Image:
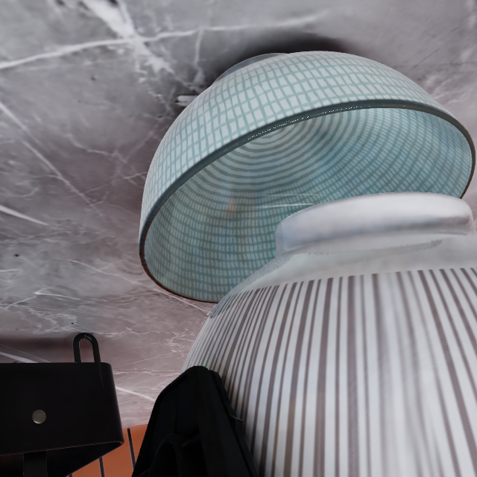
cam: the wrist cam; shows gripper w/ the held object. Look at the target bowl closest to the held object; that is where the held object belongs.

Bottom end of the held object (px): [368, 219]
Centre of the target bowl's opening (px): [307, 227]
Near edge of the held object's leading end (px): [358, 194]
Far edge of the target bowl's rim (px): [335, 279]
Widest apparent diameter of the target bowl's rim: 339 px
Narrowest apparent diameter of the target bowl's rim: 159 px
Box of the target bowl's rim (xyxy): [144, 109, 468, 301]
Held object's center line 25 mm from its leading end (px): [379, 313]
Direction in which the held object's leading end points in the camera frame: [-0.06, -0.97, 0.22]
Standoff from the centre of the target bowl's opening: 19.3 mm
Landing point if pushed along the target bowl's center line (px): [343, 163]
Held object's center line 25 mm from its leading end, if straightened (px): [406, 304]
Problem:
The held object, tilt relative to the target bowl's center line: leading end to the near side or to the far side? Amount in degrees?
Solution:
12 degrees to the near side
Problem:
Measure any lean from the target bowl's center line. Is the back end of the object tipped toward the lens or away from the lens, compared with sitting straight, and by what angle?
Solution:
Away from the lens, 12°
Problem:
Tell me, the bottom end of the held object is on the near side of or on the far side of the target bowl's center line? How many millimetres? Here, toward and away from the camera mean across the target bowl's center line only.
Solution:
28.5 mm to the near side
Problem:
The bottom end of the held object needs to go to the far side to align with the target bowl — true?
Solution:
Yes
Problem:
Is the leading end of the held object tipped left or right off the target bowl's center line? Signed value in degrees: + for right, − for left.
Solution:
16
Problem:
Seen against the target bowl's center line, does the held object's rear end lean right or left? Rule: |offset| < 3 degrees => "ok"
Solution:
Left
